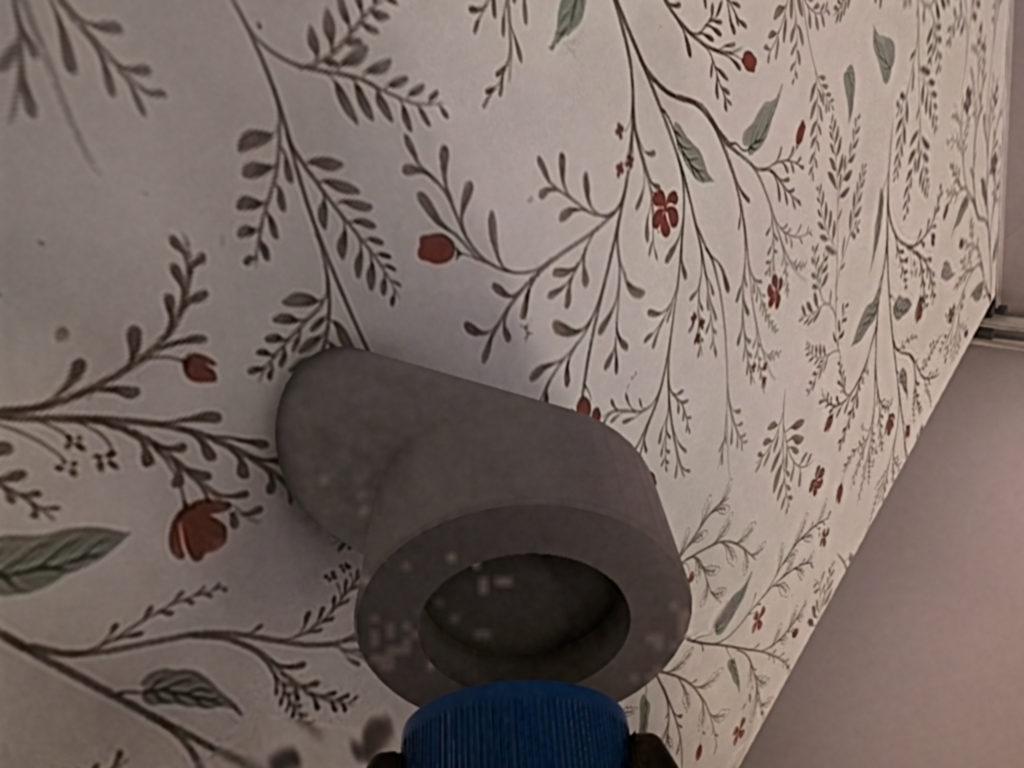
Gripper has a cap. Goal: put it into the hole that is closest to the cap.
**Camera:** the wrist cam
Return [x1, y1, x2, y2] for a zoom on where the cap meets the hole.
[310, 348, 730, 768]
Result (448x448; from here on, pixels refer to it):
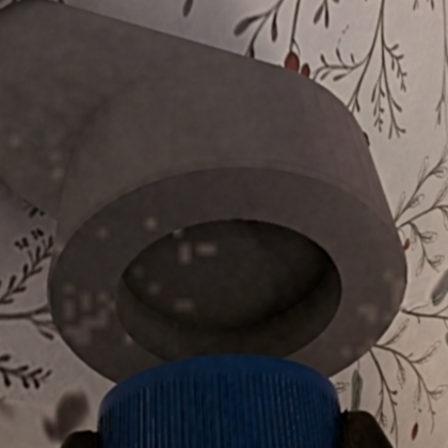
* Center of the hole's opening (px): (229, 300)
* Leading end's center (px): (218, 409)
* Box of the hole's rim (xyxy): [115, 219, 341, 370]
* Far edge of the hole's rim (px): (233, 369)
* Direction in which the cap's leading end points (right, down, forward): [-0.06, -0.66, 0.75]
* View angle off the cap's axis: 68.4 degrees
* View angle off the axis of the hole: 51.6 degrees
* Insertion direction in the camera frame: [-0.05, -0.53, 0.85]
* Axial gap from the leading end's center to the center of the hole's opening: 15 mm
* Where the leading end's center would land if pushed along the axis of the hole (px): (213, 311)
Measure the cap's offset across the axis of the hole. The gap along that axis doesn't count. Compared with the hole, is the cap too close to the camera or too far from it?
Too far
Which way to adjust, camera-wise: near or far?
Near.
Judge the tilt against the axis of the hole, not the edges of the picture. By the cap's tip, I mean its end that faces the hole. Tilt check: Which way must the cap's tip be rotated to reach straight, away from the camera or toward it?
The tip must be rotated 9.8° away from the camera.
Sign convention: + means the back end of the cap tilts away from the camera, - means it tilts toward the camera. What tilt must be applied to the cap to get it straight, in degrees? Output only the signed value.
-9.8
